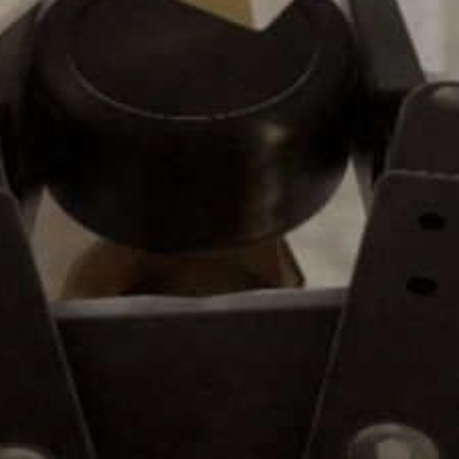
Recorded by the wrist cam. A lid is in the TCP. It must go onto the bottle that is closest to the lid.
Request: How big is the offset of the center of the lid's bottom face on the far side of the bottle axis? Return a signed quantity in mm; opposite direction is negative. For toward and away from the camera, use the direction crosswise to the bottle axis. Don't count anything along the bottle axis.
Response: 6
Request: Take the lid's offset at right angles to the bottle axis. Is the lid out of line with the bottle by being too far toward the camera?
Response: No
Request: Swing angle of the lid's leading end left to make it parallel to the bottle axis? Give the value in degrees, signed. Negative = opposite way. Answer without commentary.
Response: -8
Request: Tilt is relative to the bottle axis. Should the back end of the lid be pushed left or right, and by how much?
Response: Left, 8°
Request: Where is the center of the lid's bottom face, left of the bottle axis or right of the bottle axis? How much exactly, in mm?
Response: right, 7 mm
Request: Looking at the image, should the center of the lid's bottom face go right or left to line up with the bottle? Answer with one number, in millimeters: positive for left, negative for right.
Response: 7
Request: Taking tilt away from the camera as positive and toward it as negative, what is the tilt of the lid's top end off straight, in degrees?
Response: +5°
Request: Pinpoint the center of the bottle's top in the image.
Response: (179, 296)
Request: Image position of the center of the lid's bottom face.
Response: (195, 142)
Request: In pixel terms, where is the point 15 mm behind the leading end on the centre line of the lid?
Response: (193, 58)
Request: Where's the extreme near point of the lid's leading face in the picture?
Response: (227, 254)
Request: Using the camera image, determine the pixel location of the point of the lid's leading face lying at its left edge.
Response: (36, 164)
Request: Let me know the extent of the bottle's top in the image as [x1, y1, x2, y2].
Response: [55, 199, 303, 409]
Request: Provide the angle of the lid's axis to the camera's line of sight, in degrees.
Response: 49°
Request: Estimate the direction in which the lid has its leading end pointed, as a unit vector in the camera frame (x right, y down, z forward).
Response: [-0.04, 0.81, 0.58]
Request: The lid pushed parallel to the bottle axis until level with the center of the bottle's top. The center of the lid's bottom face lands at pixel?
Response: (219, 253)
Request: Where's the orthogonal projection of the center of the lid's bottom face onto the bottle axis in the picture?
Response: (150, 185)
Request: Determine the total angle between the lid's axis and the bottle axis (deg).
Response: 9°
